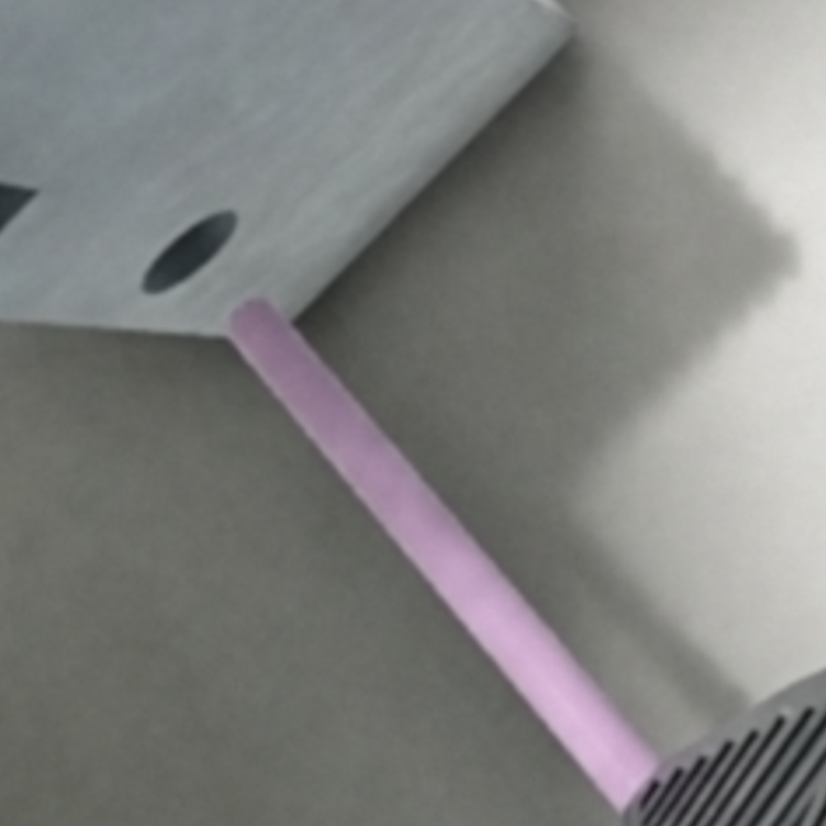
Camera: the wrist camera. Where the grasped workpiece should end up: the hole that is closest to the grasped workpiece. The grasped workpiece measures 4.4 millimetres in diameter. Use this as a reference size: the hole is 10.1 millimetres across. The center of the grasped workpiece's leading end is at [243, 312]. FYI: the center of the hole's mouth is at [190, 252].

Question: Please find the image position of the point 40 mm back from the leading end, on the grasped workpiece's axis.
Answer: [561, 691]
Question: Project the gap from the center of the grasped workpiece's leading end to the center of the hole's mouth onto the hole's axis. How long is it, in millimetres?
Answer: 6.8 mm
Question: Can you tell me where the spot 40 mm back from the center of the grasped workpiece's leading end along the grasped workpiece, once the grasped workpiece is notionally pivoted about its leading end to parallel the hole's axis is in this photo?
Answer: [566, 713]
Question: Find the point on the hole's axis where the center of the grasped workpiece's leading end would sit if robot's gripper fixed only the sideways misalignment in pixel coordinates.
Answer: [238, 313]
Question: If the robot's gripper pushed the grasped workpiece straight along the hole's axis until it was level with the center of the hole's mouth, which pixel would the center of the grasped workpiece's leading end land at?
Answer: [195, 252]
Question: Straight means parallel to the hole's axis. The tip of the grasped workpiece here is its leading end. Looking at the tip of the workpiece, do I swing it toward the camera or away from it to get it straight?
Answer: Toward
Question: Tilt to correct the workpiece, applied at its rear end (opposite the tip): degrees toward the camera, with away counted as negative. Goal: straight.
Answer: -10°
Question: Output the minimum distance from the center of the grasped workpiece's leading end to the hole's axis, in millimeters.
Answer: 0.8 mm
